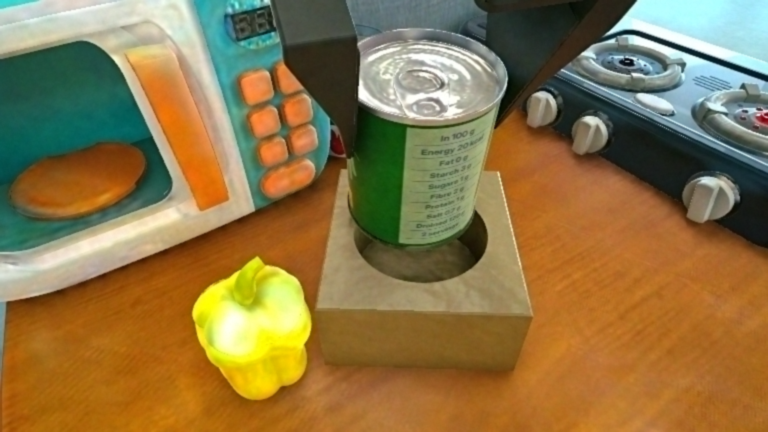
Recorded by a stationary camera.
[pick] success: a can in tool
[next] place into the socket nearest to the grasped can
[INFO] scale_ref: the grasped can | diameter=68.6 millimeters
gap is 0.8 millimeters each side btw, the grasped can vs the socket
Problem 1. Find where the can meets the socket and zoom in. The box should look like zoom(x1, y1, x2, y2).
zoom(240, 20, 570, 350)
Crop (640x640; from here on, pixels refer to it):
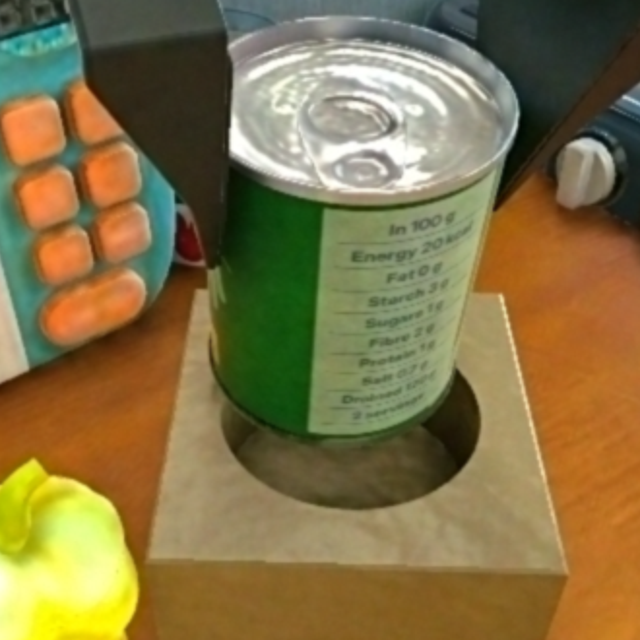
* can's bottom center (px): (331, 350)
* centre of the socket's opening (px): (349, 408)
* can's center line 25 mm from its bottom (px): (337, 284)
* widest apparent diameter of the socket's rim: 261 px
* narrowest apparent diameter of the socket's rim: 182 px
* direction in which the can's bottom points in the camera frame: [-0.02, 0.66, 0.75]
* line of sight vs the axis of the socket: 46°
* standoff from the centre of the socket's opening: 0.64 cm
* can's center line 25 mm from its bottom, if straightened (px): (334, 277)
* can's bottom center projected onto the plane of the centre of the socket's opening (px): (331, 367)

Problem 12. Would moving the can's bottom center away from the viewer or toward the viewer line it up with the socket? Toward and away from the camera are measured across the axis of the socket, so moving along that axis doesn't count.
toward

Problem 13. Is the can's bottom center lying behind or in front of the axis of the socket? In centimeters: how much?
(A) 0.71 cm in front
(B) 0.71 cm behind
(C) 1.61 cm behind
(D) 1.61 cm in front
C

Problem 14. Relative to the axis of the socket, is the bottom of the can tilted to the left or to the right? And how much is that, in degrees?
2° left

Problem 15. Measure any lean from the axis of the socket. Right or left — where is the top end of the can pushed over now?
It is pushed over to the right.

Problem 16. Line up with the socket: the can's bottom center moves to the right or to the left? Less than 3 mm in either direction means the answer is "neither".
right

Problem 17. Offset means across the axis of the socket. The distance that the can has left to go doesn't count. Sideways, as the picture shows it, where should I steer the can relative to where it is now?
Further right

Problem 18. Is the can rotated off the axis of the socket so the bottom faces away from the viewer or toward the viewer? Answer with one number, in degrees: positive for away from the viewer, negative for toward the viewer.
6

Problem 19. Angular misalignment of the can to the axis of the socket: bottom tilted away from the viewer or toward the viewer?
away
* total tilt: 7°
